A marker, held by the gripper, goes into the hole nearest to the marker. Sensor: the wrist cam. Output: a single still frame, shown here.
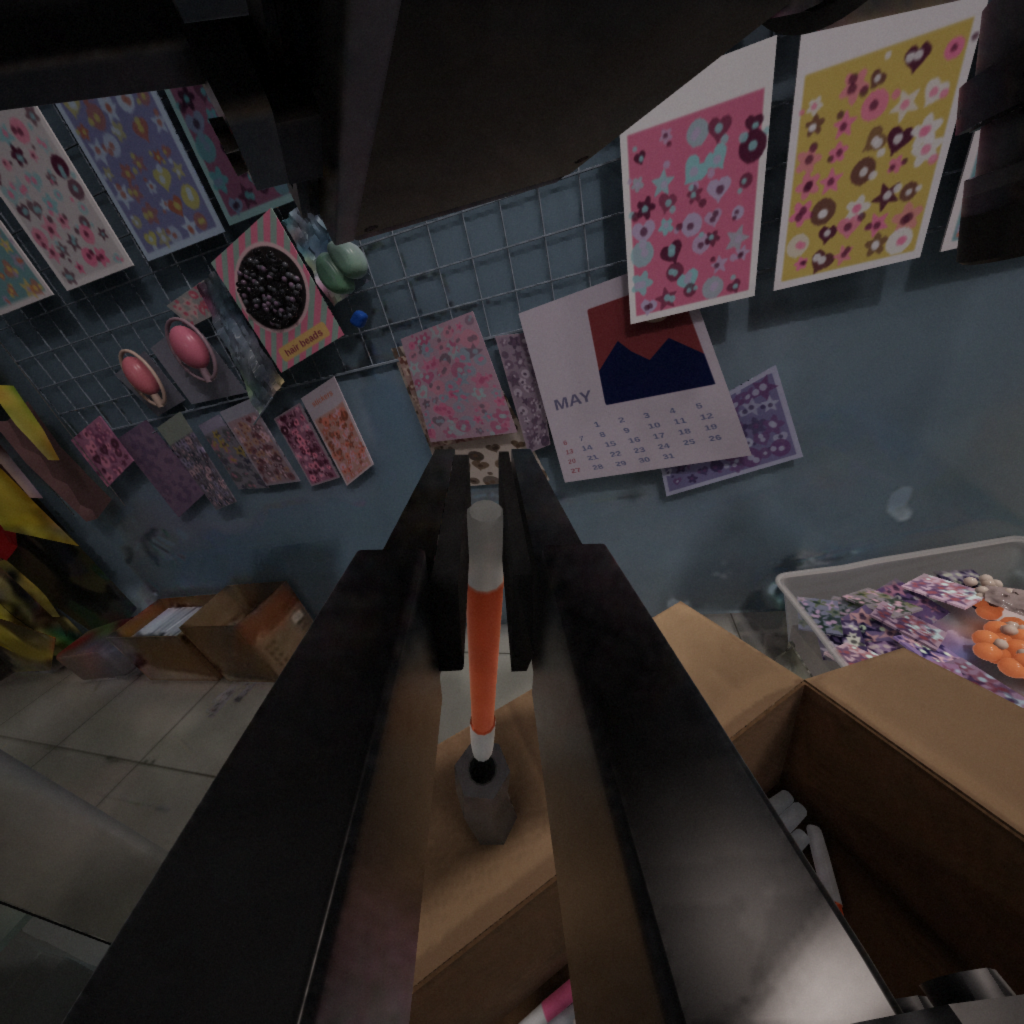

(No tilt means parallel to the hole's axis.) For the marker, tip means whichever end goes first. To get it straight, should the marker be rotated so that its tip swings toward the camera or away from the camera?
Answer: Toward the camera

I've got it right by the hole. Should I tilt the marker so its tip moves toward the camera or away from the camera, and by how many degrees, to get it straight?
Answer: Tip toward the camera, 9°

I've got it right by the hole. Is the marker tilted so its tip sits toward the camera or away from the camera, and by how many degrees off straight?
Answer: Tip away from the camera, 9°

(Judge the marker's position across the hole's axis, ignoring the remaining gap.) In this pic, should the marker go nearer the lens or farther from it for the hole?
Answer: Farther

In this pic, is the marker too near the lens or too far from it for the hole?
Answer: Too near
